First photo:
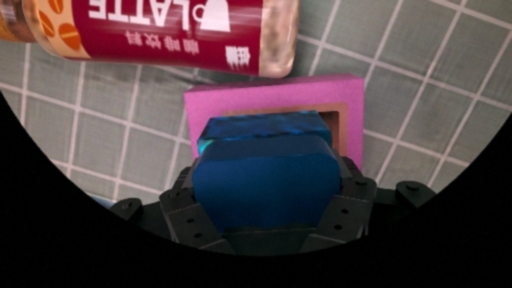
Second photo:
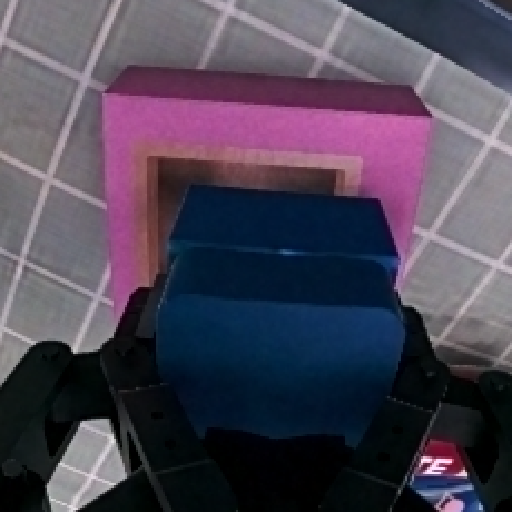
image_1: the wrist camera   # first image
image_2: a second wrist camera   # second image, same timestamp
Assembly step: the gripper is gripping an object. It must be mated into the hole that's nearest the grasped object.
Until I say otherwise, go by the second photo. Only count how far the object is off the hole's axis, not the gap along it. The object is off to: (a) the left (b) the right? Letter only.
b
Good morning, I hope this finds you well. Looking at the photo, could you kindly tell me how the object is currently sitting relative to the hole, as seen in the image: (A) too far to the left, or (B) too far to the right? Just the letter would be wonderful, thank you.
B
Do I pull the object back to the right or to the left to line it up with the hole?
left
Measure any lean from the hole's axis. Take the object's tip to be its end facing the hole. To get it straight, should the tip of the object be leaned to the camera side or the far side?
Lean it 3° to the camera side.
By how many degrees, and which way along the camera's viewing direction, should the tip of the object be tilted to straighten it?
3° toward the camera
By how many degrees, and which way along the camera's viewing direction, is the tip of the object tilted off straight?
3° away from the camera
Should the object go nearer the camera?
Yes
